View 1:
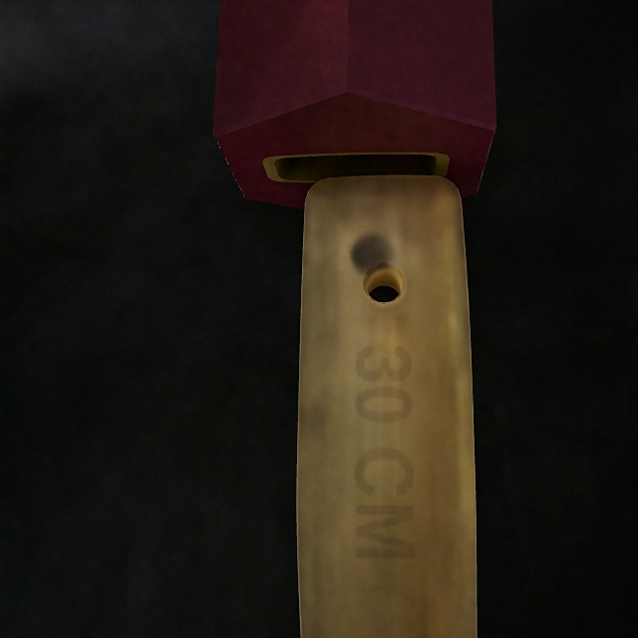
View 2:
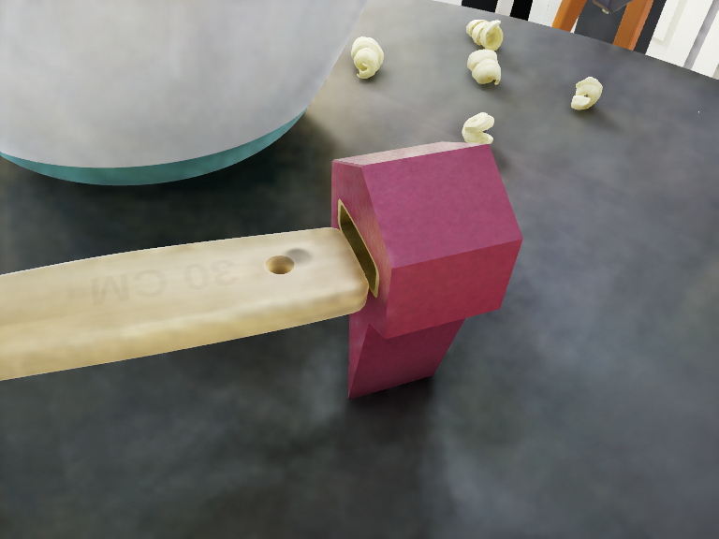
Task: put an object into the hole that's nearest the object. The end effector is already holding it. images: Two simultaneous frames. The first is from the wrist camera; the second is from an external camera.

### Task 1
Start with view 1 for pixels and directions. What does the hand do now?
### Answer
Tilt the object's back end 5.3 degrees further from the camera, pivoting on its leading end. Shift the object 4.3 mm to the left and 2.2 mm nearer to the camera. Then guide it straight in.

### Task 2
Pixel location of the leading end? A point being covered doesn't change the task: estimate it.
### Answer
[381, 184]

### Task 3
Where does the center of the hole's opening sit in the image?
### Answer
[355, 168]

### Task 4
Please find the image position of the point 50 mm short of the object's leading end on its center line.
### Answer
[382, 491]

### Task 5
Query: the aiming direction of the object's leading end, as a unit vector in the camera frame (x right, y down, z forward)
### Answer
[0.02, -0.95, 0.32]

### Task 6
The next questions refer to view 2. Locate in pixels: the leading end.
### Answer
[355, 265]

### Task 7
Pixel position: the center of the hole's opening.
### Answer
[356, 246]

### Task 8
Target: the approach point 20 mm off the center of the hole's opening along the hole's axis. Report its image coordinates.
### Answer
[279, 263]

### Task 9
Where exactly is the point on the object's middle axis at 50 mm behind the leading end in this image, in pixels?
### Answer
[142, 299]

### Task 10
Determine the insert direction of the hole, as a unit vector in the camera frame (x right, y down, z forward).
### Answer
[0.94, -0.21, 0.27]

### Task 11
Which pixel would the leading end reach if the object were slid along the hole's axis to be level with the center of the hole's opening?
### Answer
[362, 264]

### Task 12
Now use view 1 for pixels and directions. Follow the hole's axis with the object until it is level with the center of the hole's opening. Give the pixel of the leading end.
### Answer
[381, 173]

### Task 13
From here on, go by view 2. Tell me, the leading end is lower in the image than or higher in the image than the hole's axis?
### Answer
Lower

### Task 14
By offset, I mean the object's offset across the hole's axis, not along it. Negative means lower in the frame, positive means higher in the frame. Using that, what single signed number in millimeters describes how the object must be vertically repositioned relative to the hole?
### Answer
+4.6 mm

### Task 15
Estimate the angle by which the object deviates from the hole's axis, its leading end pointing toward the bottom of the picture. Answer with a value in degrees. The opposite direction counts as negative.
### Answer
3.4
